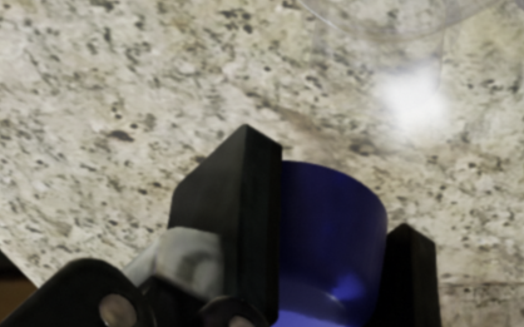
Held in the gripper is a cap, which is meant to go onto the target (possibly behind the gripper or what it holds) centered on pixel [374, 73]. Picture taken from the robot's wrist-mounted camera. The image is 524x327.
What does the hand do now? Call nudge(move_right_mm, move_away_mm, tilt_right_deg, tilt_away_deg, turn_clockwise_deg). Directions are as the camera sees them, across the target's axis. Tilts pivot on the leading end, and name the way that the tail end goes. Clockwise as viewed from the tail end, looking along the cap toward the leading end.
nudge(9.6, -5.9, 1, 0, 0)
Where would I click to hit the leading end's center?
[300, 211]
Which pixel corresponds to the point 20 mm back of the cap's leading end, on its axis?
[282, 311]
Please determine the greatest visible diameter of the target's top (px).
134 px
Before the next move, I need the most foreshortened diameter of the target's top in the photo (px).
89 px
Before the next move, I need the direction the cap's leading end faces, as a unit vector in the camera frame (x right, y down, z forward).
[0.14, -0.80, 0.59]
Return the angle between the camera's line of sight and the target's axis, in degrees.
48°
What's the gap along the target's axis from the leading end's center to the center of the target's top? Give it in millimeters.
30 mm
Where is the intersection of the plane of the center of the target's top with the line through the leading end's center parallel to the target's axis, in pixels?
[321, 86]
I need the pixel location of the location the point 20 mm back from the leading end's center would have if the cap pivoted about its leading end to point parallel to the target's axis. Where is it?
[284, 311]
